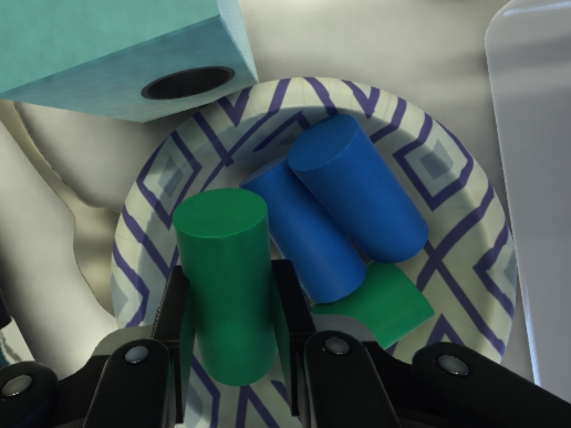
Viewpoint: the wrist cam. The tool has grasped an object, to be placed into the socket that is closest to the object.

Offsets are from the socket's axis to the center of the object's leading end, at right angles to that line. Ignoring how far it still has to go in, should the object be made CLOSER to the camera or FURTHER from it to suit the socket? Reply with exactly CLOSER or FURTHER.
FURTHER

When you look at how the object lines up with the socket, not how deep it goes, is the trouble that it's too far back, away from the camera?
No

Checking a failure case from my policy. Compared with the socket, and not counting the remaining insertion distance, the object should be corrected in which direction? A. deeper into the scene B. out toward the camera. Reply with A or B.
A

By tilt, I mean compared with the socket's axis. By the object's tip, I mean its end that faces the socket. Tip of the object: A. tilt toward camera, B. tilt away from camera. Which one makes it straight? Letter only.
B

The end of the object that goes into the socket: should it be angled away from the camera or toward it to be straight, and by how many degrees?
Away from the camera, 23°

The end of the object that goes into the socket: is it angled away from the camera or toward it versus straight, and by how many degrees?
Toward the camera, 23°

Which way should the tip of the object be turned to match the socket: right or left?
Left
